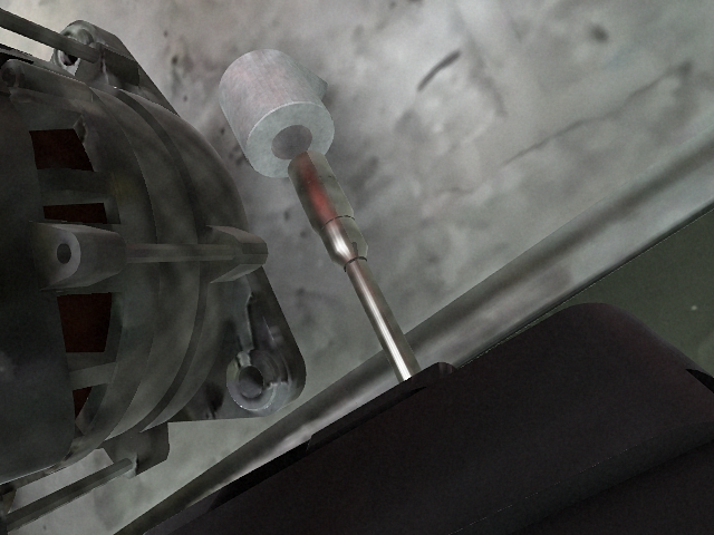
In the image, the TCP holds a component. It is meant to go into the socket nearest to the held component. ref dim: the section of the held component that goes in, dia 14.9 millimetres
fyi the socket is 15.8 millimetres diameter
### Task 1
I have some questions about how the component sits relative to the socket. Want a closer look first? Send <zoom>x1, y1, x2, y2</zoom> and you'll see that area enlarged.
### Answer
<zoom>210, 80, 410, 280</zoom>
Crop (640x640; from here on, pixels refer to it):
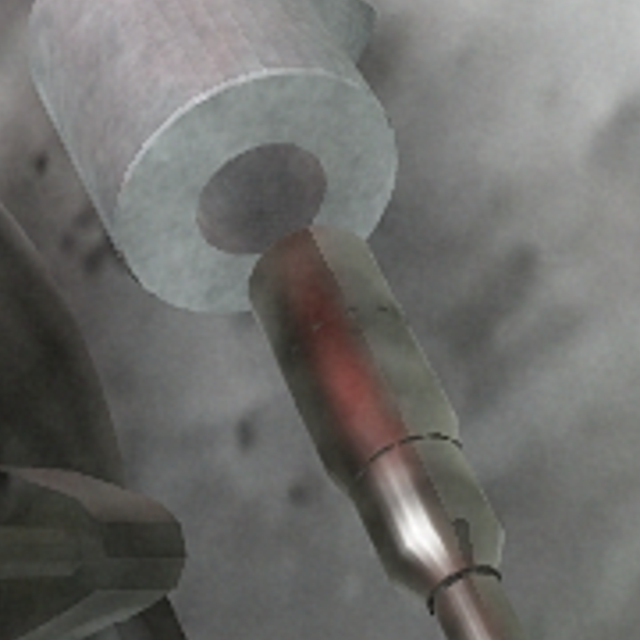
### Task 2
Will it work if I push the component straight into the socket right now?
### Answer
No. Swing the component's tail end 3° to the right, pivoting on its leading end. Move the component 2.5 mm nearer to the camera. Then guide it straight in.
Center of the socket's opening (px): [262, 201]
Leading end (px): [307, 272]
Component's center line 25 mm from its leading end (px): [388, 438]
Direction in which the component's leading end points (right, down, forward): [-0.39, -0.79, 0.47]
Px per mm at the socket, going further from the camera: 6.4
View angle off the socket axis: 46°
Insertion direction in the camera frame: [-0.44, -0.77, 0.47]
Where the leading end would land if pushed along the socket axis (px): [273, 213]
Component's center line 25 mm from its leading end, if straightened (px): [400, 432]
